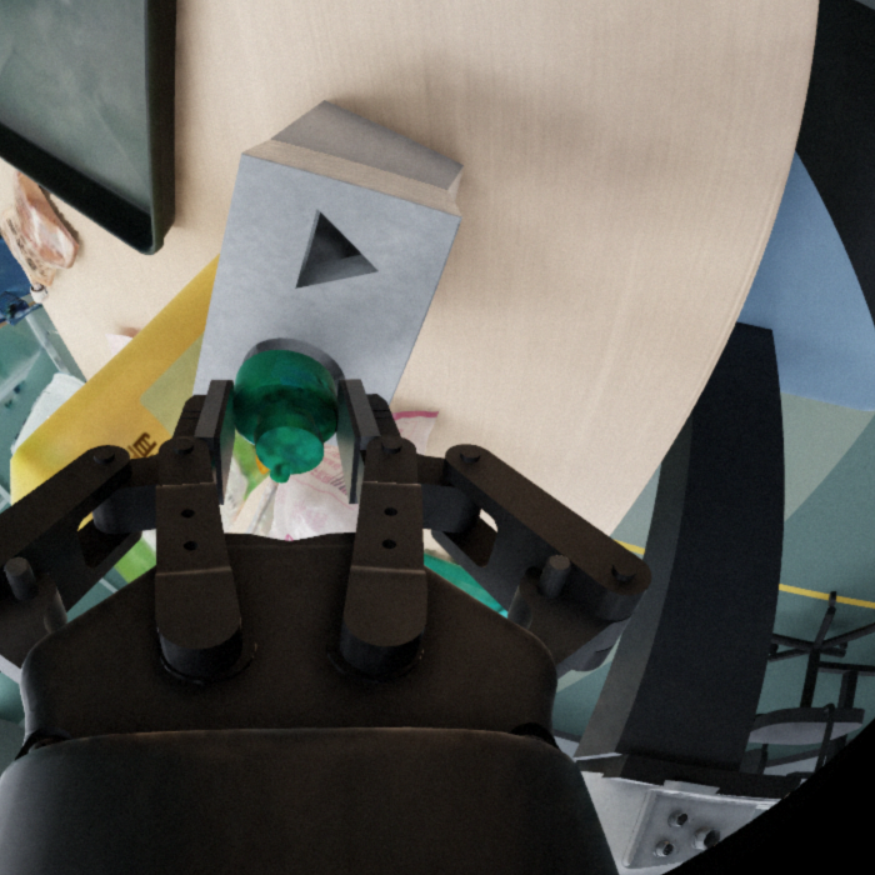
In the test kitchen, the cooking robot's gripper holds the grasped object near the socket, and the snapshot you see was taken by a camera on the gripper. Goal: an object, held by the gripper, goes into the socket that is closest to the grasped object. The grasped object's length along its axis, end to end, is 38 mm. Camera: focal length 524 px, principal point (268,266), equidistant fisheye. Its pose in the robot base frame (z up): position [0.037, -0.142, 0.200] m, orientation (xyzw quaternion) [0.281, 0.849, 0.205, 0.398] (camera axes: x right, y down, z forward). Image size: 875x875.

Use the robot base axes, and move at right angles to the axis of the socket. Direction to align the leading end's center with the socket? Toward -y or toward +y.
+y
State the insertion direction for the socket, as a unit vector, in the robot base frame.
[0.51, 0.00, -0.86]
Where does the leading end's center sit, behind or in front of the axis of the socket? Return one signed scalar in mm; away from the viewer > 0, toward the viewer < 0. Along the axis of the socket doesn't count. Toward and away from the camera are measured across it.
-4.8
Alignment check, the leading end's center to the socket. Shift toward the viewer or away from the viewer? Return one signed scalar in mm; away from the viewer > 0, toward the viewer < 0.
4.8
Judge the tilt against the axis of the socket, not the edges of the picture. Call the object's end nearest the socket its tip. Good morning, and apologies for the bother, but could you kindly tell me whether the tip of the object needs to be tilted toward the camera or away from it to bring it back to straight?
Toward
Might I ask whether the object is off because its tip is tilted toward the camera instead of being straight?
No
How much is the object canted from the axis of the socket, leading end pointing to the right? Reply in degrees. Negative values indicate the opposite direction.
-11.8
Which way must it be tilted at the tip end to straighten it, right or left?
right
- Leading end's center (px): (285,387)
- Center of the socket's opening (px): (293,379)
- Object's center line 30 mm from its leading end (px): (288,439)
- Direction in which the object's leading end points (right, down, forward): [-0.01, -0.31, 0.95]
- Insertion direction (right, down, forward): [0.22, -0.33, 0.92]
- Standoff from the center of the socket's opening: 13.9 mm
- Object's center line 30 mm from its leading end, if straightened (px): (266,440)
